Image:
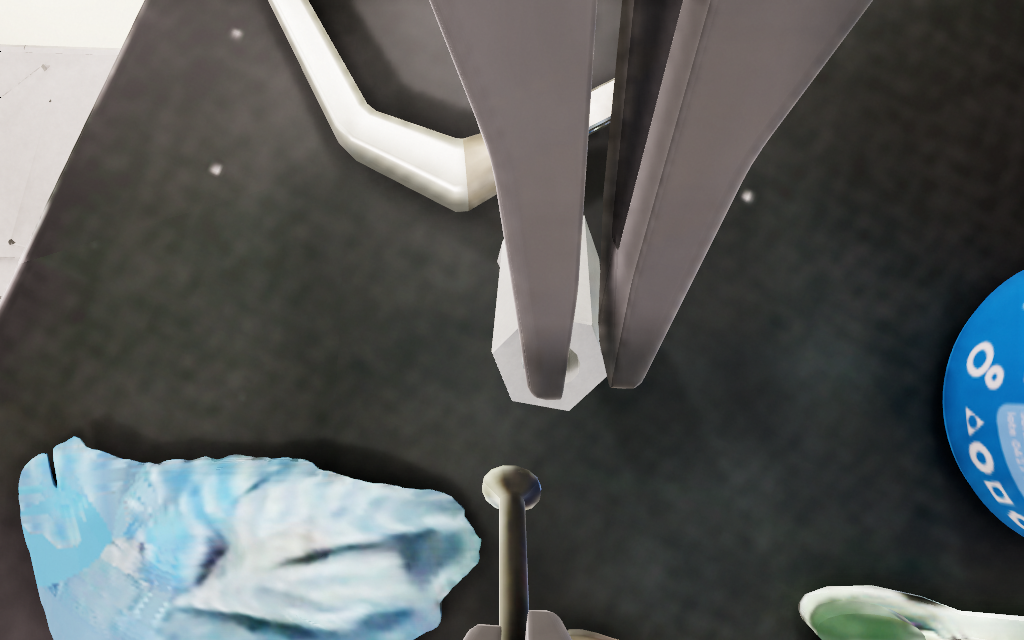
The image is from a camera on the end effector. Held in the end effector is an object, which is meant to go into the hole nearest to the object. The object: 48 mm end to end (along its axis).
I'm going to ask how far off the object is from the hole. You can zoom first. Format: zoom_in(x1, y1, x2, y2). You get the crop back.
zoom_in(280, 220, 700, 640)
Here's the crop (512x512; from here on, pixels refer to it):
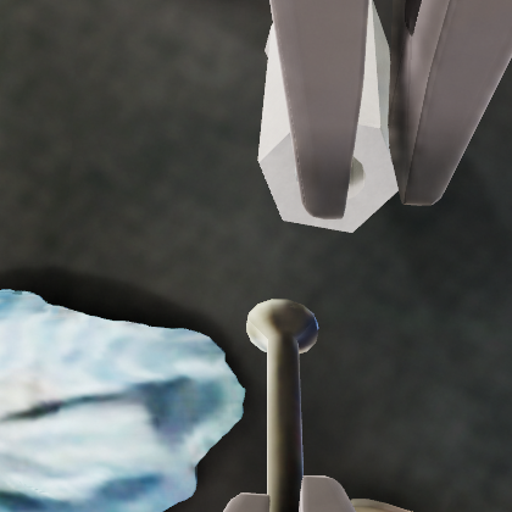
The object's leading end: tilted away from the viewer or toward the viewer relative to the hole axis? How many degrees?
1° away
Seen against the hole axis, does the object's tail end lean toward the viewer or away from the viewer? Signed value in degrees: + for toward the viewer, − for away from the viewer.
1
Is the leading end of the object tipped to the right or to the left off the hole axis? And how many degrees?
1° left
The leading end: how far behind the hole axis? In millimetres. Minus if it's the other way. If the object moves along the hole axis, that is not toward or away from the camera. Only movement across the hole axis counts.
2
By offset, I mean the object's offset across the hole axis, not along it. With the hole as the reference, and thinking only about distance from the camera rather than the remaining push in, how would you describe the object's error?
Further from the camera than the target
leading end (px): (282, 323)
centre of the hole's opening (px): (330, 175)
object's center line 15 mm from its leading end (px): (279, 413)
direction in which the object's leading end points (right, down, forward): [0.02, -0.47, 0.88]
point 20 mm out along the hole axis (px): (330, 264)
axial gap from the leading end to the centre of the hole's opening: 28 mm
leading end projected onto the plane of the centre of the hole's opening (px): (289, 189)
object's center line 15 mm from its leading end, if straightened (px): (277, 415)
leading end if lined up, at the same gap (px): (330, 307)
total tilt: 1°
